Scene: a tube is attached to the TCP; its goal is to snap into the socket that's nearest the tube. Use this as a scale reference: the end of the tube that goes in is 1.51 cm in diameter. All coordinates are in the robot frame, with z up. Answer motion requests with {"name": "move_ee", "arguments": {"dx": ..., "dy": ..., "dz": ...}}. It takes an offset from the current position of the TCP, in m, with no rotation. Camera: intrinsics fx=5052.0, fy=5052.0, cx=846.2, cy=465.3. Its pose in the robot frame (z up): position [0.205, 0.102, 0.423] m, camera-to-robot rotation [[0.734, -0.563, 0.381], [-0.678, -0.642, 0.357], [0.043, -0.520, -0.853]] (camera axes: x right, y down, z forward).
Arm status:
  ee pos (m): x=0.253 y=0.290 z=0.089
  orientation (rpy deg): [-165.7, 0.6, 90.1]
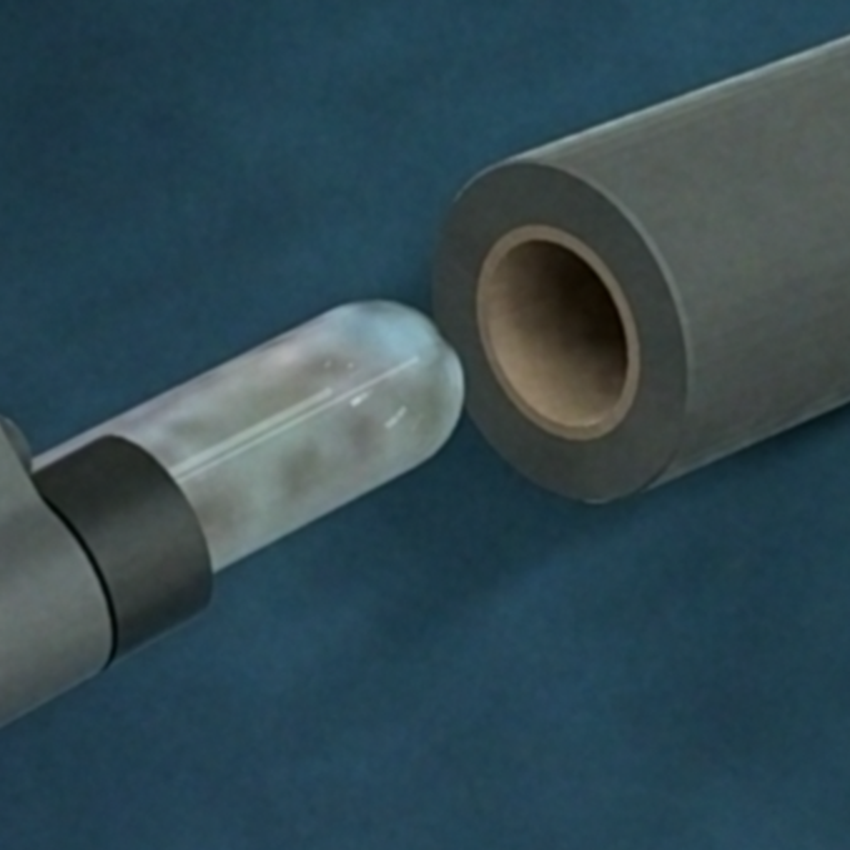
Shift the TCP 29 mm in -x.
{"name": "move_ee", "arguments": {"dx": -0.029, "dy": 0.000, "dz": 0.000}}
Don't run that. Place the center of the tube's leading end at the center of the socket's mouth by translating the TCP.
{"name": "move_ee", "arguments": {"dx": 0.011, "dy": -0.003, "dz": -0.005}}
